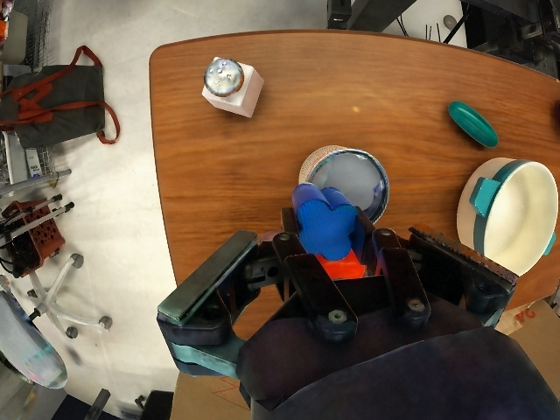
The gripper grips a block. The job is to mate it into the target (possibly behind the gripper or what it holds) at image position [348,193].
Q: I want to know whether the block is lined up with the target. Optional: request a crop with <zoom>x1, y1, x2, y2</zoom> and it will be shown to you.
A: <zoom>230, 50, 480, 300</zoom>
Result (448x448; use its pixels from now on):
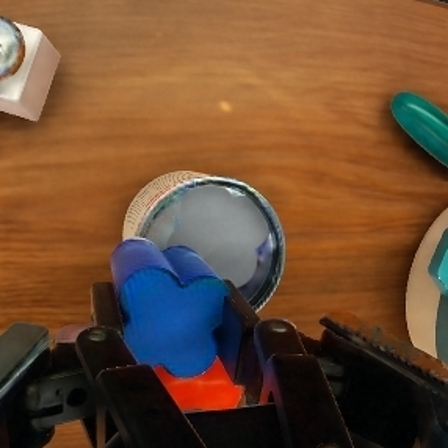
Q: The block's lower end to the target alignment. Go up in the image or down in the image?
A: up
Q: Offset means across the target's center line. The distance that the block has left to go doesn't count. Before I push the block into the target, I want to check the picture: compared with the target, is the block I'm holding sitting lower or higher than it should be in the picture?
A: lower
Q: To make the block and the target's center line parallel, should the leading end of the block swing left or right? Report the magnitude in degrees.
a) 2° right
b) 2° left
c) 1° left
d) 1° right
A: a
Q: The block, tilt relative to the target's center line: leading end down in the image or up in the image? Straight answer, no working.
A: up
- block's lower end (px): (152, 285)
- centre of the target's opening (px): (211, 256)
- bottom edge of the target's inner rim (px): (207, 324)
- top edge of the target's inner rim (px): (215, 184)
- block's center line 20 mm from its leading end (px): (160, 303)
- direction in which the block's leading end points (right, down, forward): [-0.04, -0.32, 0.95]
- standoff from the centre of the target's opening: 2.7 mm
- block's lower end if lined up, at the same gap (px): (213, 258)
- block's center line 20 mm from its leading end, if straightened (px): (159, 301)
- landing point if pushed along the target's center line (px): (151, 284)
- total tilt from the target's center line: 4°
